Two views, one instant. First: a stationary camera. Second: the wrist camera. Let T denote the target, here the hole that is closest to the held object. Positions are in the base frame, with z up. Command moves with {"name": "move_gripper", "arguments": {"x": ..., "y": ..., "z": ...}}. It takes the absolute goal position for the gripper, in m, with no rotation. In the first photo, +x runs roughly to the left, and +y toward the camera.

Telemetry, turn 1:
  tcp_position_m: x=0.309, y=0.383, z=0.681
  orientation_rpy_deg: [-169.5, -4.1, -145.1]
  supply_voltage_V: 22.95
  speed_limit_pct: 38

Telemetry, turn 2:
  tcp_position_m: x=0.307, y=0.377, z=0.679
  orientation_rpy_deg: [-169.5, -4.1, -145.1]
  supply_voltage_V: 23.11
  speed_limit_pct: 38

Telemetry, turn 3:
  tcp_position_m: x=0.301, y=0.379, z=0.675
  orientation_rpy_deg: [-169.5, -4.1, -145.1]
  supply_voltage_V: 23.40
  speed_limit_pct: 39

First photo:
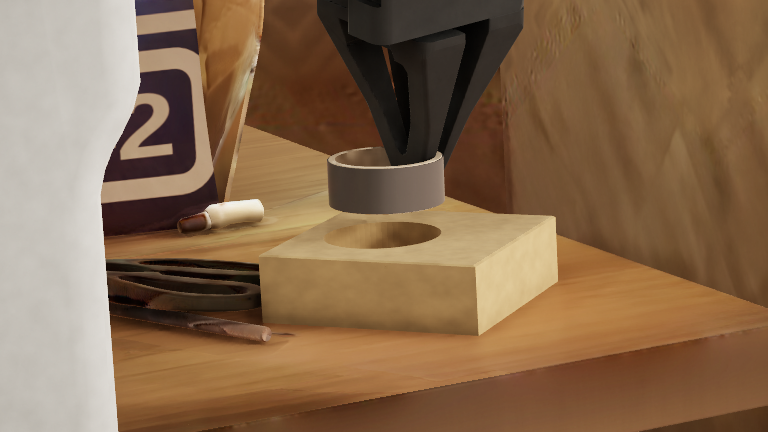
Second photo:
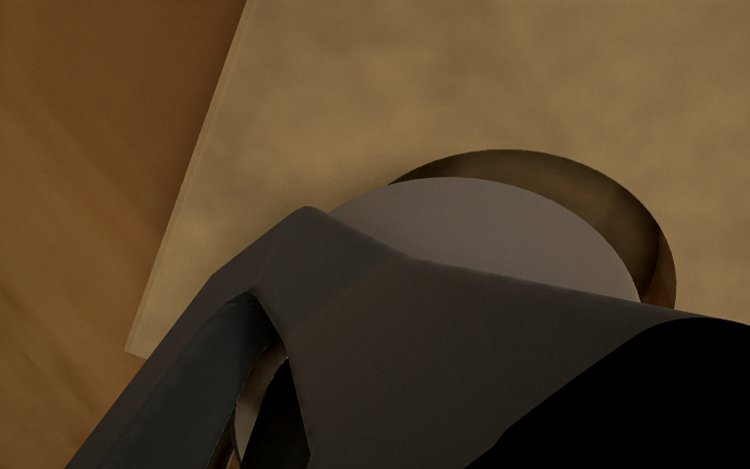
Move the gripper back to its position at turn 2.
{"name": "move_gripper", "arguments": {"x": 0.307, "y": 0.377, "z": 0.679}}

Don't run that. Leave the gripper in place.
{"name": "move_gripper", "arguments": {"x": 0.301, "y": 0.379, "z": 0.675}}
